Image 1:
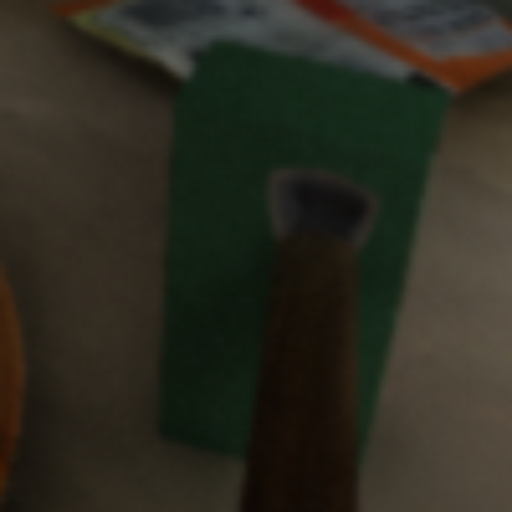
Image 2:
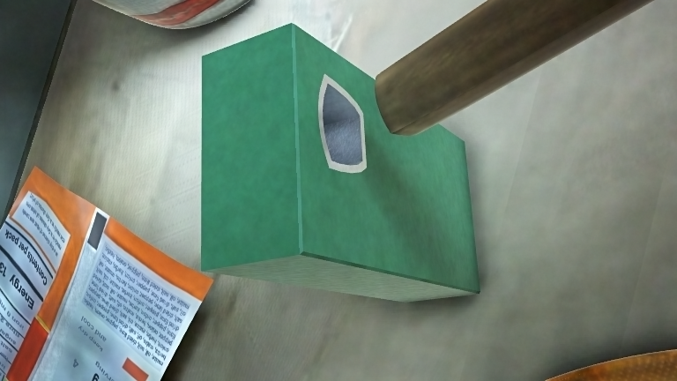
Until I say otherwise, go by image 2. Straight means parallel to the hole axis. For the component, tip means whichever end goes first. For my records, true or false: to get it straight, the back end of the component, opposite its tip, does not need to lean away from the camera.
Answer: False
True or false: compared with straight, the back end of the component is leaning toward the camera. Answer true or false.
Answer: true
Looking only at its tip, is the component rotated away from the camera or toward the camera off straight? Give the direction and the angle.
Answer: Away from the camera, 6°
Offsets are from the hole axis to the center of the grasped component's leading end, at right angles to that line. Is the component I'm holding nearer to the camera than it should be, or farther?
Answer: It's farther than it should be.
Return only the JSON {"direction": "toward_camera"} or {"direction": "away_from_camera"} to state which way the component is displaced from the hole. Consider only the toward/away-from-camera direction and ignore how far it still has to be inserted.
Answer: {"direction": "away_from_camera"}
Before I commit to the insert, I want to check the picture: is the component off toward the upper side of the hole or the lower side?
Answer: It's off toward the upper side in the picture.
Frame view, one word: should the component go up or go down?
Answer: down
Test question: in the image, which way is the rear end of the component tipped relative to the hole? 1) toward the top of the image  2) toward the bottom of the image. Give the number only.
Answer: 1
